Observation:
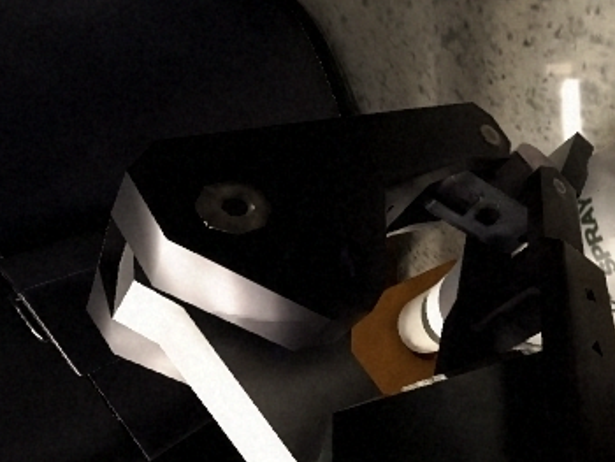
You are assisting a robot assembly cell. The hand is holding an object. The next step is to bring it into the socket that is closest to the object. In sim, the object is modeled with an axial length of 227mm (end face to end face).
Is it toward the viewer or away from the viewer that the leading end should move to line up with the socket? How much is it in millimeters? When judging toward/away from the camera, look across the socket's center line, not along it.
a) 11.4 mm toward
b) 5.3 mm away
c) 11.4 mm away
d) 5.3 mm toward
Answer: b

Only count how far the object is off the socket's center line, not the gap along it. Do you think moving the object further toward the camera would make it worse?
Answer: Yes

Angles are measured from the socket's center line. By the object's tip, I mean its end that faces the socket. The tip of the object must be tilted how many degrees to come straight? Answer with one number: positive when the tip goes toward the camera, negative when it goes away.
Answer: +3°
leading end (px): (422, 325)
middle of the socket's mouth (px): (430, 326)
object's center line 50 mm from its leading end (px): (465, 306)
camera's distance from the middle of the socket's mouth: 25.1 cm
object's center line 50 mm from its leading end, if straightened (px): (468, 302)
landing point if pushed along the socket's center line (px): (420, 326)
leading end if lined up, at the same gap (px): (431, 326)
